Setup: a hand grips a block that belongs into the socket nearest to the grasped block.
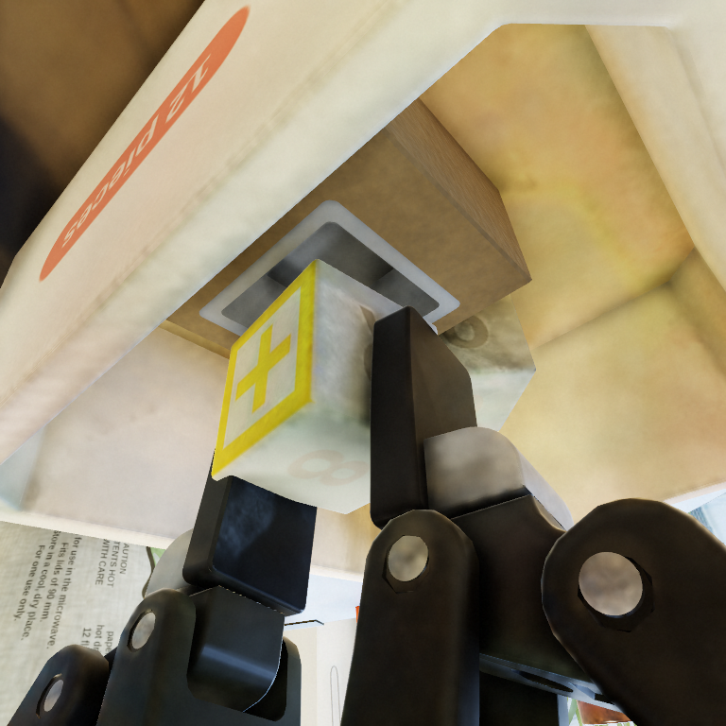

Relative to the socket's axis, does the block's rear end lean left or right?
Left
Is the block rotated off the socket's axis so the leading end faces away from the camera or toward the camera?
Away
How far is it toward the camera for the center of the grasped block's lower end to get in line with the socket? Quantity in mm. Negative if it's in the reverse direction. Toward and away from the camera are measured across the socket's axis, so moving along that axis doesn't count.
+5.0
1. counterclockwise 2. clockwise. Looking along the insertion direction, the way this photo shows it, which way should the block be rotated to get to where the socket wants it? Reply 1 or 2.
2
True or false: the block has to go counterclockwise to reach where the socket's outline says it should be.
False.
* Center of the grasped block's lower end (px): (333, 334)
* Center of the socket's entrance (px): (332, 309)
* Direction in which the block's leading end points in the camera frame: [-0.05, -0.80, 0.60]
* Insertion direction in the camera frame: [-0.08, -0.81, 0.58]
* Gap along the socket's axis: 2.3 mm
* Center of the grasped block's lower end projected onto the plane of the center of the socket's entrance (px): (332, 325)
